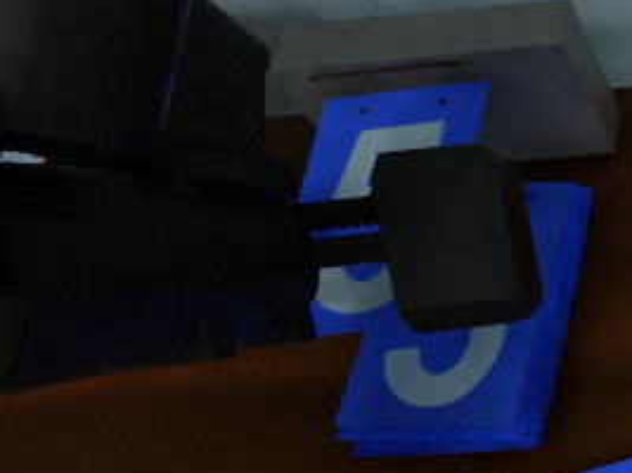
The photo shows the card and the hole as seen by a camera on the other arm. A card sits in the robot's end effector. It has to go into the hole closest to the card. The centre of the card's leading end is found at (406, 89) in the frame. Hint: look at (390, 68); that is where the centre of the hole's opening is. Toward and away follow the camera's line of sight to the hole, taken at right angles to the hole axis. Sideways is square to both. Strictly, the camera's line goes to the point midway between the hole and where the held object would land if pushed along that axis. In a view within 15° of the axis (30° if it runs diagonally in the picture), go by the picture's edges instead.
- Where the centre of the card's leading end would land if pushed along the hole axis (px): (411, 72)
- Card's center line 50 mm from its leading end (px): (390, 166)

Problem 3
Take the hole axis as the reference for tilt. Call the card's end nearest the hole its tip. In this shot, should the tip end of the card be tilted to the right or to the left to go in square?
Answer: It should be tilted to the right.

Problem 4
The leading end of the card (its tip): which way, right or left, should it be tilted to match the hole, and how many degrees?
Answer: Right, 3.0°
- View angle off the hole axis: 45.9°

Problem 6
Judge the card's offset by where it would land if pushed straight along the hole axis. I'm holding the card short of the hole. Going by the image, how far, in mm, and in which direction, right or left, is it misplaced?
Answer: 8.7 mm, right
